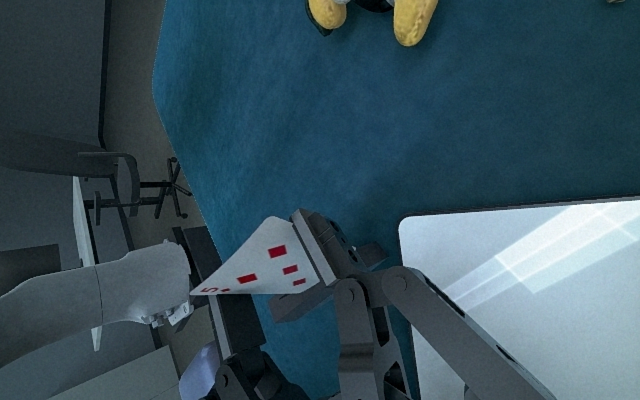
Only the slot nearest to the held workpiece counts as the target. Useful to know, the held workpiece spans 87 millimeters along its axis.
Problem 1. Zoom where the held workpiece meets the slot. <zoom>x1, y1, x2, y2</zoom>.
<zoom>150, 90, 460, 400</zoom>
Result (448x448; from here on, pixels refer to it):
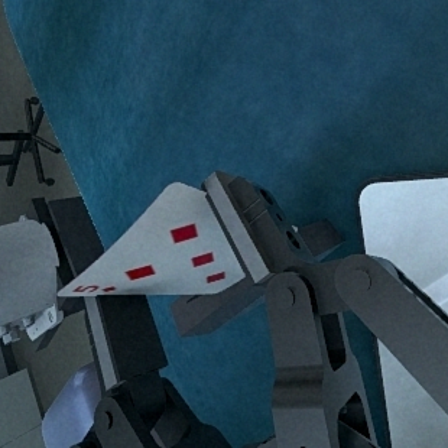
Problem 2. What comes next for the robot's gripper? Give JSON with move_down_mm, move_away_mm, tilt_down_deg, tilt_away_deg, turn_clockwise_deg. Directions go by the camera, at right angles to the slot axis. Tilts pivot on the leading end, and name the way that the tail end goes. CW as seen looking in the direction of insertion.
{"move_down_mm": 7.3, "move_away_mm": 23.0, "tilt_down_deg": 0, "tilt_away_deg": 0, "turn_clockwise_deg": 0}
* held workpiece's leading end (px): (257, 264)
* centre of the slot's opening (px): (224, 276)
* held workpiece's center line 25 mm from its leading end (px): (228, 260)
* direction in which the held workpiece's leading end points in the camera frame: [0.52, 0.31, 0.80]
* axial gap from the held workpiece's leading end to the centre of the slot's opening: 6.9 mm
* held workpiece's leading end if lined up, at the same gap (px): (216, 275)
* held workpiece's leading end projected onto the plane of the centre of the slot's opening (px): (264, 265)
